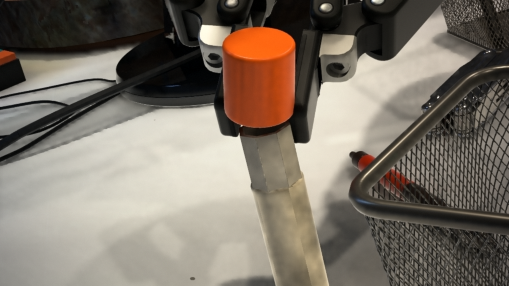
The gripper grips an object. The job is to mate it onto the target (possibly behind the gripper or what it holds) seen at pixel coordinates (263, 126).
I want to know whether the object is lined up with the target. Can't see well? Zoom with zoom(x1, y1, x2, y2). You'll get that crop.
zoom(180, 40, 340, 200)
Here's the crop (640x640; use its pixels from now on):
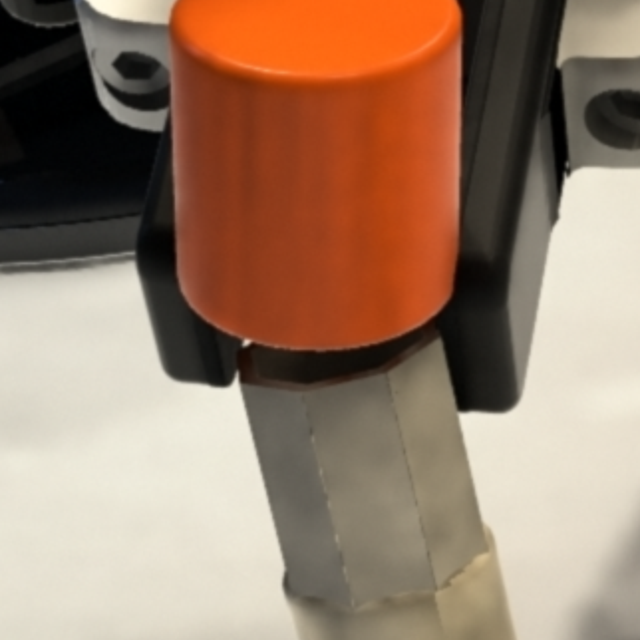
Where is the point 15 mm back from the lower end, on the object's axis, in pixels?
[316, 129]
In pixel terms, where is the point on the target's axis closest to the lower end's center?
[320, 280]
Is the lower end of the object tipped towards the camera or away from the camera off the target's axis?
away
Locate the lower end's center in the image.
[317, 279]
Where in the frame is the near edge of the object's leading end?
[330, 355]
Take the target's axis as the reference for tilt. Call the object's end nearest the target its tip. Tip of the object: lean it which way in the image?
Right
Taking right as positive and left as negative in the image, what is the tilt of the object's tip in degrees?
-11°
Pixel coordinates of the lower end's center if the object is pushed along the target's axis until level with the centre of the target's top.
[332, 343]
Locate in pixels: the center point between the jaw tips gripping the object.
[325, 334]
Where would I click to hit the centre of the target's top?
[335, 343]
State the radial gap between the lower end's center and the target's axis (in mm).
0.3
